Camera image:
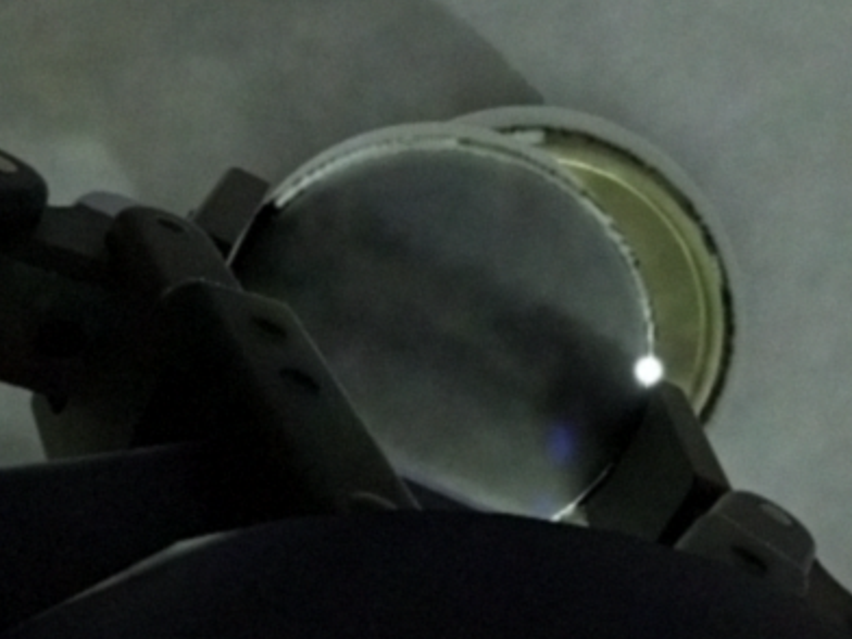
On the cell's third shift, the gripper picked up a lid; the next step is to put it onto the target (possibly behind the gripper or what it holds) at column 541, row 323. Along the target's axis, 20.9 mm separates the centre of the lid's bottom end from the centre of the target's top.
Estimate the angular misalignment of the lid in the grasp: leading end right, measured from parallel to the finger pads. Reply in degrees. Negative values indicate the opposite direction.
0
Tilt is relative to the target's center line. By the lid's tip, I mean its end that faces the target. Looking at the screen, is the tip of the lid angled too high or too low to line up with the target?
Too high
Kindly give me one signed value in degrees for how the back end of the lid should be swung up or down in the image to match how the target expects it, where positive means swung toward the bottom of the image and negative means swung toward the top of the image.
-17°
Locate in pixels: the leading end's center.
(432, 330)
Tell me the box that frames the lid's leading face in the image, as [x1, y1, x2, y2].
[222, 122, 642, 522]
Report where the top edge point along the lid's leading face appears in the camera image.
(432, 121)
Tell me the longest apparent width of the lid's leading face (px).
420 px
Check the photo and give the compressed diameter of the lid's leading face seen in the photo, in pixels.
398 px
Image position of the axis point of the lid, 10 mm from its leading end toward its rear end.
(433, 352)
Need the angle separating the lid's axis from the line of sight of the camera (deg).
18°
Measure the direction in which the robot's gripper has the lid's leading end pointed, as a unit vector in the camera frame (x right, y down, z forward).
[0.01, -0.26, 0.97]
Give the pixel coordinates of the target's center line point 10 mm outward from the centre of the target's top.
(547, 325)
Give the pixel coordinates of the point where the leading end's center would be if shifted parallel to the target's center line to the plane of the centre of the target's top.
(431, 327)
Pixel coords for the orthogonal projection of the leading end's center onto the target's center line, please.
(555, 326)
